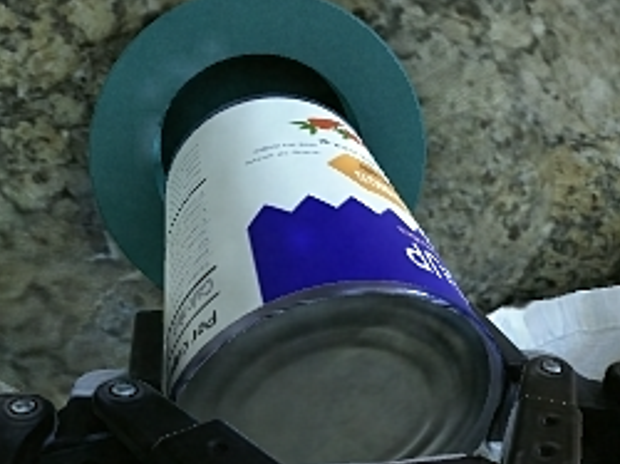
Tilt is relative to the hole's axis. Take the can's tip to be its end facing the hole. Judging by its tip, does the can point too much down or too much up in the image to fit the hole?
up
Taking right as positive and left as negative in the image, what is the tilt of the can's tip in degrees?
-5°
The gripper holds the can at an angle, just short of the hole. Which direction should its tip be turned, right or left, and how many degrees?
Right, 5 degrees
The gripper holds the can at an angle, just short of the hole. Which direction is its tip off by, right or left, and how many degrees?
Left, 5 degrees
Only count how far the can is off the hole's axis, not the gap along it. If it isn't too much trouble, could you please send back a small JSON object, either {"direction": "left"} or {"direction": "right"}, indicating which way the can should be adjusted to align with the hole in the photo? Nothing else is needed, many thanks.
{"direction": "left"}
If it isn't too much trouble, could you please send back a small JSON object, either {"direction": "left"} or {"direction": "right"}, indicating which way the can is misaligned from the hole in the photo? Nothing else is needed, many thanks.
{"direction": "right"}
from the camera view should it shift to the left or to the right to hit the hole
to the left
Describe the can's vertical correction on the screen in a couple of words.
Move it up
